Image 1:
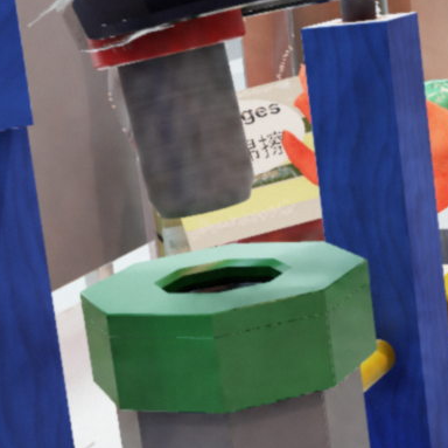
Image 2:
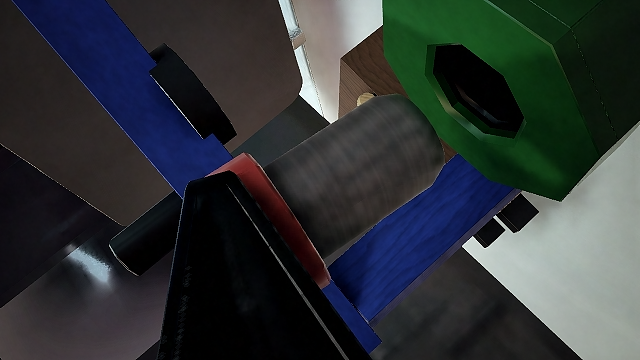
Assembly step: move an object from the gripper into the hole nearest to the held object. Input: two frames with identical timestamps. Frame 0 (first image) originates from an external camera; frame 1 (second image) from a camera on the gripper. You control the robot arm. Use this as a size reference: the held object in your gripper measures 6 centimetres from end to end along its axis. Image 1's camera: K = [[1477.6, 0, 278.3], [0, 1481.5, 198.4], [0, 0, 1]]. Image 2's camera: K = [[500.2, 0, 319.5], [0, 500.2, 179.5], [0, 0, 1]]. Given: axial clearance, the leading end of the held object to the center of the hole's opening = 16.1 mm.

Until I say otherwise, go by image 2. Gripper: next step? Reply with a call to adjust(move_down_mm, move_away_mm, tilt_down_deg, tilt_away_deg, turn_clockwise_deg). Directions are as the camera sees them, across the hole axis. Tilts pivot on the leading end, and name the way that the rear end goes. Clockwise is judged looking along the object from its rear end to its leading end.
adjust(2.0, -0.3, 7, -2, 0)
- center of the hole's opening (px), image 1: (221, 276)
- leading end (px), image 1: (206, 208)
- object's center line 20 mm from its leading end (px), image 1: (186, 123)
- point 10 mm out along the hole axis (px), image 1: (216, 234)
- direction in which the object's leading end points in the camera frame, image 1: [0.22, 0.97, 0.11]
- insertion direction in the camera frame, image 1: [0.12, 0.98, 0.17]
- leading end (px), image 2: (417, 131)
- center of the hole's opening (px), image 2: (471, 96)
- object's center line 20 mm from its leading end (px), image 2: (347, 177)
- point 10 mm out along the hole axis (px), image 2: (441, 121)
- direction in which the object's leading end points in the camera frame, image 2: [0.83, -0.55, 0.13]
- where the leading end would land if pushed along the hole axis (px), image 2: (465, 90)
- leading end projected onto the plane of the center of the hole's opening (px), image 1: (215, 276)
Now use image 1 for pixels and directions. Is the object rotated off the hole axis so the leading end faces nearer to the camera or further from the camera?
nearer
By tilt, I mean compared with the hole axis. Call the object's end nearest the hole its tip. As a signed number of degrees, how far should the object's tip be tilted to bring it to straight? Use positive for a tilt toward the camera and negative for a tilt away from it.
-3.6°
